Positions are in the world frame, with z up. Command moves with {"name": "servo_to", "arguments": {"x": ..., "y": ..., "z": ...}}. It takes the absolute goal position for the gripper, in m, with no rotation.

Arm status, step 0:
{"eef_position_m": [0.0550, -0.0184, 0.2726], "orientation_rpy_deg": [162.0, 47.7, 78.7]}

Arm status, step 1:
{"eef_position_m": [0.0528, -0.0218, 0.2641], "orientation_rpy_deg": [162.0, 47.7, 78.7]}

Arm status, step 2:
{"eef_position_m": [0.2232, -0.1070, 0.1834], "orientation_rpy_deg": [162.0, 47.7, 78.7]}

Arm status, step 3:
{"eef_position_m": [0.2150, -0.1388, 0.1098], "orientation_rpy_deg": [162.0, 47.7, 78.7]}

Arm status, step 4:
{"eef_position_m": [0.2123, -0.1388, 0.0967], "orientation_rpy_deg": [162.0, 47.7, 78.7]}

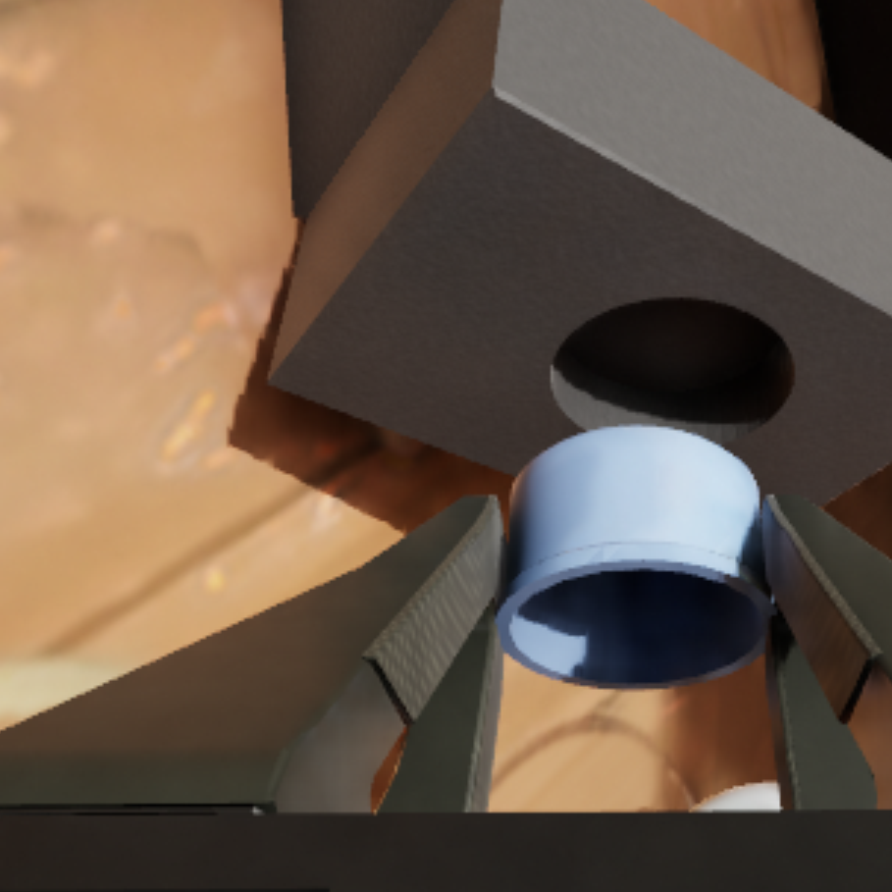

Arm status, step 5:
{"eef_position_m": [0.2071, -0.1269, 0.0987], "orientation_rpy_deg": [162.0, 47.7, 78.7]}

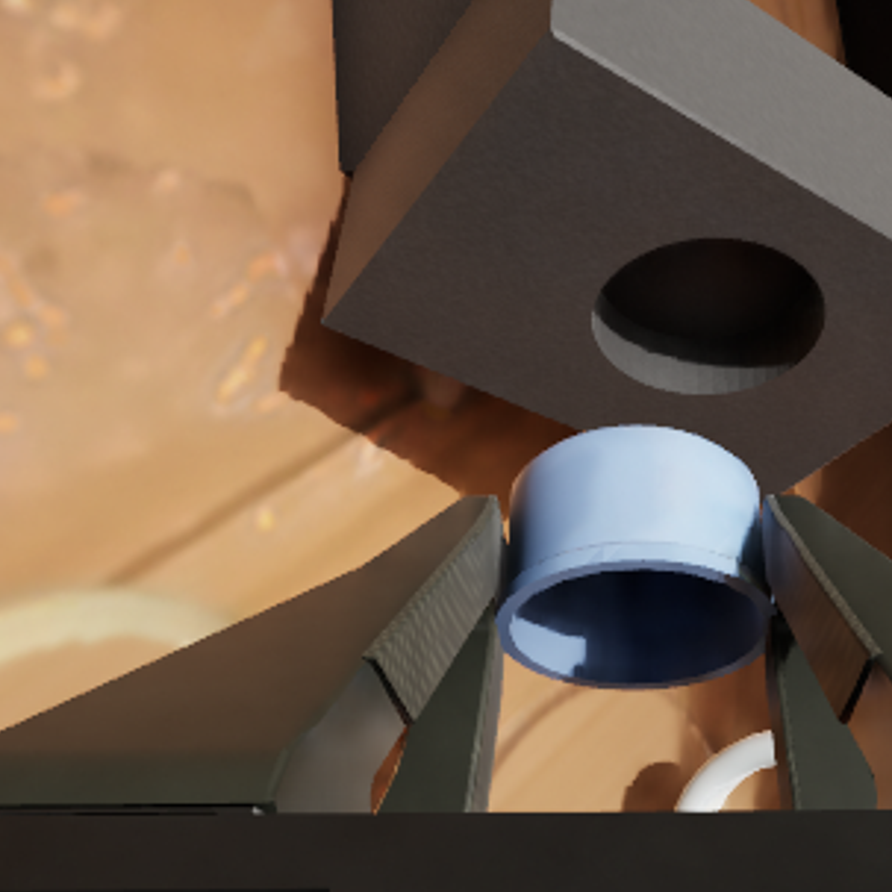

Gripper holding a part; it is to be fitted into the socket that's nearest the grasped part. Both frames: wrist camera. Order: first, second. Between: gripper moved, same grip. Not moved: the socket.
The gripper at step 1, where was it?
[0.0528, -0.0218, 0.2641]
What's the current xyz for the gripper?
[0.2071, -0.1269, 0.0987]
